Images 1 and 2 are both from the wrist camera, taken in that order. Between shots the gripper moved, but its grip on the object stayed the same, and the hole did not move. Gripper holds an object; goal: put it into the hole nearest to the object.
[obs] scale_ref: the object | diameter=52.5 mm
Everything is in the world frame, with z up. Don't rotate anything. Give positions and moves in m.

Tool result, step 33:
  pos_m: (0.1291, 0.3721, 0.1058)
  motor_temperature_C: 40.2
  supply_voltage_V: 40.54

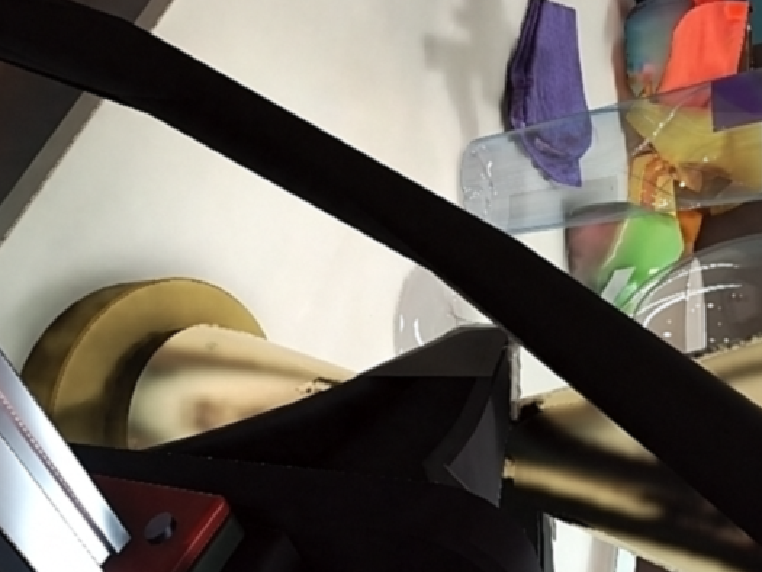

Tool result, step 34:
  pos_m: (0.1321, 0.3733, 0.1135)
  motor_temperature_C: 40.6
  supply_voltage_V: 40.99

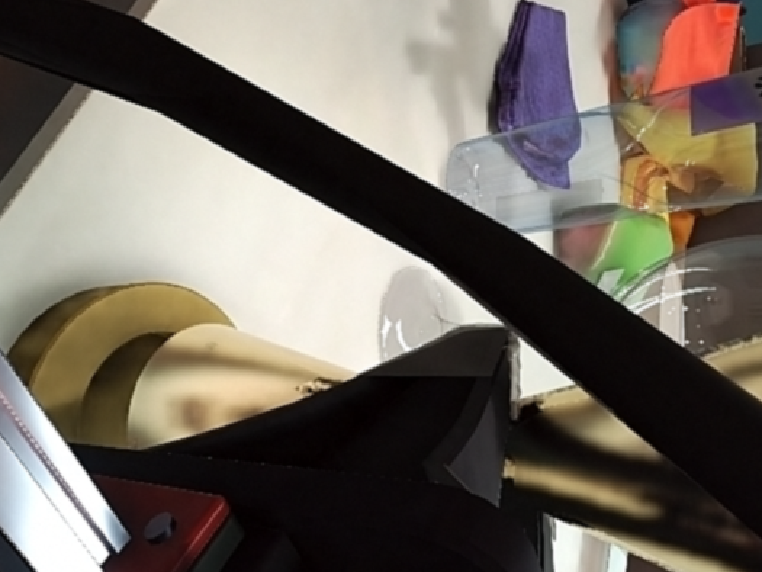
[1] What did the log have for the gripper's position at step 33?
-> (0.1291, 0.3721, 0.1058)
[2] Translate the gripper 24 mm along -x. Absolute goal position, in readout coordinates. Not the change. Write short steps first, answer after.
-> Now at (0.1321, 0.3733, 0.1135)
Move by (-0.0240, 0.0000, 0.0000)
x: 0.1321 - 0.0240 = 0.1081
y: 0.3733 + 0.0000 = 0.3733
z: 0.1135 + 0.0000 = 0.1135
Final answer: (0.1081, 0.3733, 0.1135)
